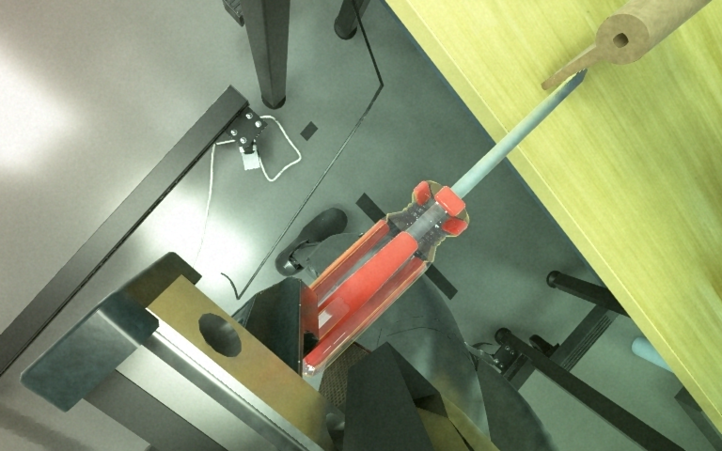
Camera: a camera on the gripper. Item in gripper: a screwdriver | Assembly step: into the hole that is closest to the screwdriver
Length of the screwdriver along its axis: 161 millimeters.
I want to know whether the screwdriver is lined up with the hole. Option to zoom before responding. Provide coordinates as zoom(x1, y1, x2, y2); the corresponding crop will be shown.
zoom(520, 0, 650, 130)
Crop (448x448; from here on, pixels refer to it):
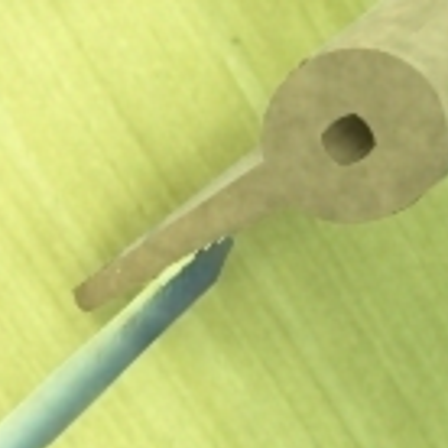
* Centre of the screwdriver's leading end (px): (227, 240)
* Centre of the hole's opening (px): (348, 140)
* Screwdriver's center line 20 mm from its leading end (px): (114, 347)
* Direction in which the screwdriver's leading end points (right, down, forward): [0.73, -0.67, 0.12]
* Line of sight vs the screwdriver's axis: 44.4°
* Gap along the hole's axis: 20.7 mm
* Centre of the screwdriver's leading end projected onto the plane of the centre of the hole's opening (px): (351, 142)
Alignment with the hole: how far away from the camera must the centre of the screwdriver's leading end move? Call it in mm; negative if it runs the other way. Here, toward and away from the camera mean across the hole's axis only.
0.1
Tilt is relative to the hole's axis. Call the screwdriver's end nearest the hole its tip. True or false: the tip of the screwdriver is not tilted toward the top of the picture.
False
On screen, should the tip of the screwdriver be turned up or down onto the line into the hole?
down
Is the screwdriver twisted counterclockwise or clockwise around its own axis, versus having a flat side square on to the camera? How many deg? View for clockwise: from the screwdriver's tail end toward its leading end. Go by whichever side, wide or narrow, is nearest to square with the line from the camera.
Clockwise, 17.6°
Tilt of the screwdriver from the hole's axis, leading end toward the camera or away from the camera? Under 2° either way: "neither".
neither
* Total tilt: 4.8°
